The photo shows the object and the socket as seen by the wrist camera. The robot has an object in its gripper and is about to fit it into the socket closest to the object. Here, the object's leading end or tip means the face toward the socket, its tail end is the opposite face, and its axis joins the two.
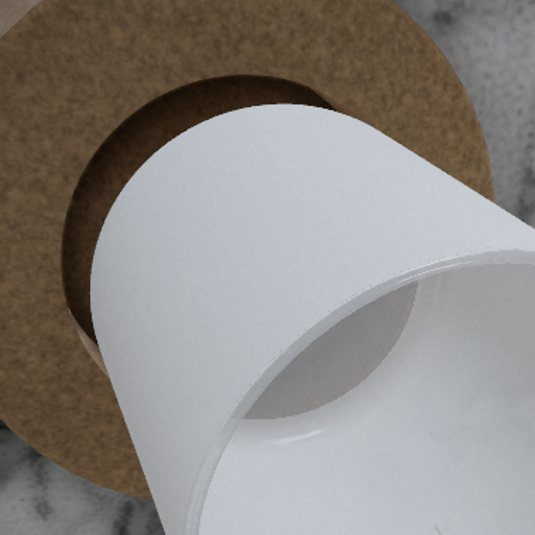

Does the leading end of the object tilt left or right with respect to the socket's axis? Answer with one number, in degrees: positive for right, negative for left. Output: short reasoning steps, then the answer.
Leading end at (280, 287)
30 mm back along its center line: (373, 409)
If it were straight, that would be at (383, 395)
The difference has a component of 10.2 px left
At about 9.6 px/mm, that's 10.2 / 9.6 = 1.1 mm
Its tail end leans asin(1.1 / 30) = 2° that way, so its leading end points right
Final answer: 2

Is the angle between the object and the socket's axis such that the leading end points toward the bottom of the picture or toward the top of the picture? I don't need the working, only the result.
up

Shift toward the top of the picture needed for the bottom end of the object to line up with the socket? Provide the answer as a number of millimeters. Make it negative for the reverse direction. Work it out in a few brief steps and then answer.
Leading end at (280, 287), socket at (258, 270)
Gap along the axis ≈ 14.7 mm
Pushed straight in, it lands at (244, 250)
Its miss has a component of 22.3 px toward the top of the picture
Scale that way ≈ 6.97 px/mm
Offset = 22.3 / 6.97 = 3.2 mm
Final answer: -3.2

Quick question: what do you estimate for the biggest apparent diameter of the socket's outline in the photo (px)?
361

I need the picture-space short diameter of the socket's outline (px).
347

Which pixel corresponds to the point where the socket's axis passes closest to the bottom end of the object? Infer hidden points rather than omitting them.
(294, 309)

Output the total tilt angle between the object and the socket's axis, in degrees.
3
